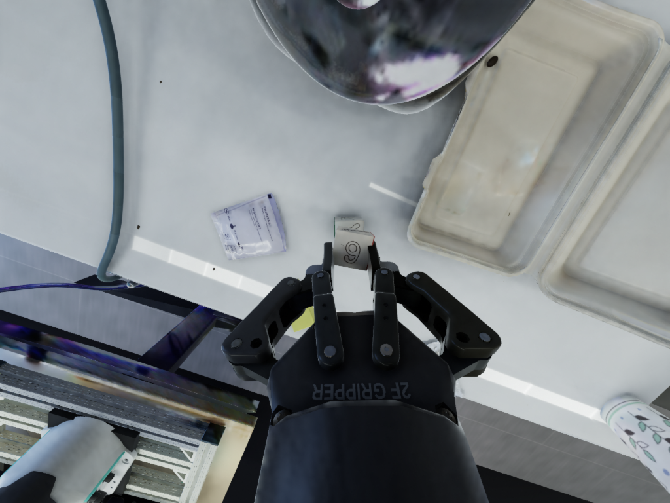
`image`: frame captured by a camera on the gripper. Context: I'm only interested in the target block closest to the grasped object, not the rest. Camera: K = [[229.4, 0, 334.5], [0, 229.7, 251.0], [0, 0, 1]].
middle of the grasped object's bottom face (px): [350, 244]
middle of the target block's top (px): [349, 234]
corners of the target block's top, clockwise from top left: [333, 221], [364, 220], [363, 247], [334, 248]
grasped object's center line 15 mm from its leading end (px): [351, 247]
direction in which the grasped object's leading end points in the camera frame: [0.03, -0.20, 0.98]
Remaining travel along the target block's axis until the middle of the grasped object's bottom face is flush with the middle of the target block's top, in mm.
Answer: Unclear from nearly end-on: roughly 30 to 56 mm. A look from the side would settle it.
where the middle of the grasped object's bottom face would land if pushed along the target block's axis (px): [349, 235]
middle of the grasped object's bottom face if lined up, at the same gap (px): [350, 243]
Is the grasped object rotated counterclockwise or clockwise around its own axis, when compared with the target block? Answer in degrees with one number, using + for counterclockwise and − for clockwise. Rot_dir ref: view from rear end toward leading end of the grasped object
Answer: -12
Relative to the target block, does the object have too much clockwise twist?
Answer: Yes.
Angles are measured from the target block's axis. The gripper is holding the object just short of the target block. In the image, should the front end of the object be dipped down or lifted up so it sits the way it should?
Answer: up
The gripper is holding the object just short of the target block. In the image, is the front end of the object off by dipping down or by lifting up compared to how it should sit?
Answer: down
